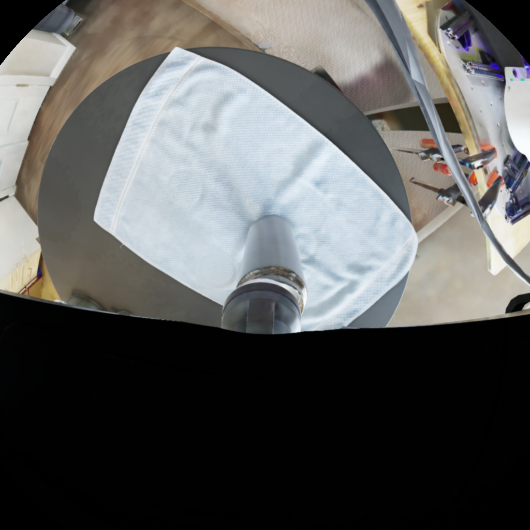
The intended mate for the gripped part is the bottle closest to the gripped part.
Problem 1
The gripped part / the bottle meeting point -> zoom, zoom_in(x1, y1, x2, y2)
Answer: zoom_in(190, 210, 350, 370)
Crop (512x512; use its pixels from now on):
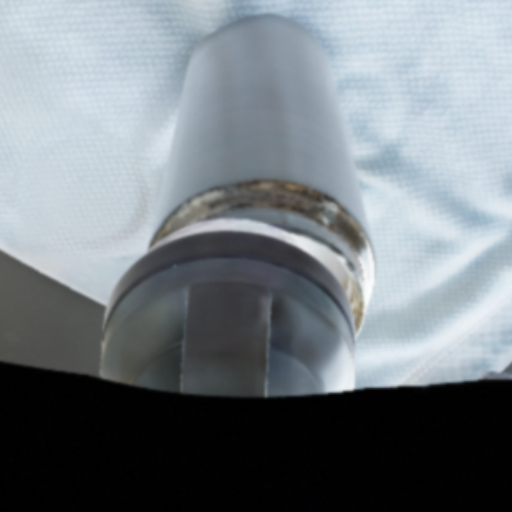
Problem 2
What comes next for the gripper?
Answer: Tilt the gripped part's rear end 5° to the far side, pivoting on its leading end. Move the gripped part 10.4 mm right and 7.9 mm to the far side. Then slide it straight in.
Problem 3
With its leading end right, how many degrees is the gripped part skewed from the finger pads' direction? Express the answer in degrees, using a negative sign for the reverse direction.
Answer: 1
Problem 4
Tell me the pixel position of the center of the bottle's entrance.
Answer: (260, 313)
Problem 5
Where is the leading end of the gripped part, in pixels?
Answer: (230, 304)
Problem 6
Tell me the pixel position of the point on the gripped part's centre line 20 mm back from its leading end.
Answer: (228, 341)
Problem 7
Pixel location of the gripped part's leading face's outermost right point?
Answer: (330, 305)
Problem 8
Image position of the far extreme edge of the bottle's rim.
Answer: (258, 382)
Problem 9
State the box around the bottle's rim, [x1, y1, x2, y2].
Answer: [161, 231, 361, 381]
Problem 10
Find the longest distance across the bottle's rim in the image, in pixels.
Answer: 200
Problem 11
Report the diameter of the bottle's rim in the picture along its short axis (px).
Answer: 150
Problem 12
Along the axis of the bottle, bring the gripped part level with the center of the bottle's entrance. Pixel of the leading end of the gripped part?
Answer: (230, 295)
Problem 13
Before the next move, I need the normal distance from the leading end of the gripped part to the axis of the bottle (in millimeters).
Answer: 13.1
